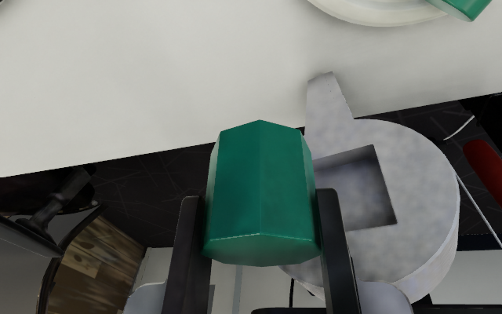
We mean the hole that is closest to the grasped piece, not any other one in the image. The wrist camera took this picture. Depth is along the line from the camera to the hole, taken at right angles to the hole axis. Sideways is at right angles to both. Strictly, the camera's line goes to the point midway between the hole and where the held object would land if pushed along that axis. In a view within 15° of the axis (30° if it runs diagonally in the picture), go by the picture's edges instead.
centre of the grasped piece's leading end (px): (278, 215)
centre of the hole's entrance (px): (338, 188)
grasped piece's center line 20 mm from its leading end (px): (259, 196)
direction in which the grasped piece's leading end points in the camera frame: [0.42, 0.51, 0.75]
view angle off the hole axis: 34.3°
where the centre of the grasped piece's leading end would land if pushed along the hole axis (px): (294, 232)
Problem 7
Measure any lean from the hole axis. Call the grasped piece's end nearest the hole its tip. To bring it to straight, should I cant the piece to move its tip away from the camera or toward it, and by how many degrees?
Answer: Tip toward the camera, 8.2°
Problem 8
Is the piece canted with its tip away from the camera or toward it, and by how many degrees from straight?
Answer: Tip away from the camera, 8.2°
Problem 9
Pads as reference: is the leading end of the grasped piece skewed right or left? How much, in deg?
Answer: 15.6° right
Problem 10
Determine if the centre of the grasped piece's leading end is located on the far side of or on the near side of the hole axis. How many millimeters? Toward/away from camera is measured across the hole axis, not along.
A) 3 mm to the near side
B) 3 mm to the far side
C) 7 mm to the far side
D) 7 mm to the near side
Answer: D
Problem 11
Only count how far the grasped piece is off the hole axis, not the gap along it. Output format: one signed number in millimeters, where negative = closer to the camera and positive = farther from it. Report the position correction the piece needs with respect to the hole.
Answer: 7
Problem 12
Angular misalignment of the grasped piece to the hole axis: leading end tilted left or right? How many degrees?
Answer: 0.7° left
